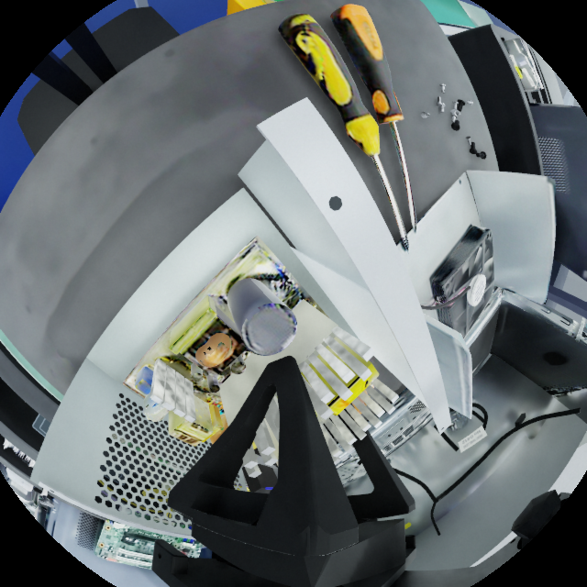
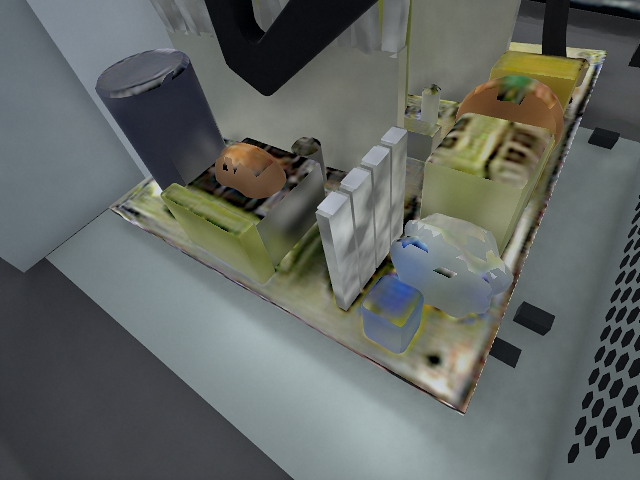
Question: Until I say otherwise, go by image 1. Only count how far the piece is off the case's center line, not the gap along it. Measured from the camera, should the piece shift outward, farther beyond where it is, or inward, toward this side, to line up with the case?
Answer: Inward

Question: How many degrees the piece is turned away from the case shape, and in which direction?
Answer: 1.7° counterclockwise

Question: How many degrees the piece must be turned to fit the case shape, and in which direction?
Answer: 1.7° clockwise

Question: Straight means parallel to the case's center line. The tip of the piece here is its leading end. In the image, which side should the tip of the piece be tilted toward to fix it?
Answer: Right

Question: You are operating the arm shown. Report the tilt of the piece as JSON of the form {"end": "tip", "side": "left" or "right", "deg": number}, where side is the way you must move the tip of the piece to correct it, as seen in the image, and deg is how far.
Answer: {"end": "tip", "side": "right", "deg": 4.5}

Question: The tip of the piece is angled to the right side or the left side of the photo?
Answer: It is angled to the left side.

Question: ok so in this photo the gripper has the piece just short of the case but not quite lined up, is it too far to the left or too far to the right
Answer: too far to the right

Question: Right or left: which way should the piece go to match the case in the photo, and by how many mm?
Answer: Left, 16.7 mm

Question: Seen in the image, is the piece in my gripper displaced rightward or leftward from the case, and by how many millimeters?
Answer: Rightward, 16.7 mm

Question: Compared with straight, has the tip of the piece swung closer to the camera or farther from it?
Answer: farther
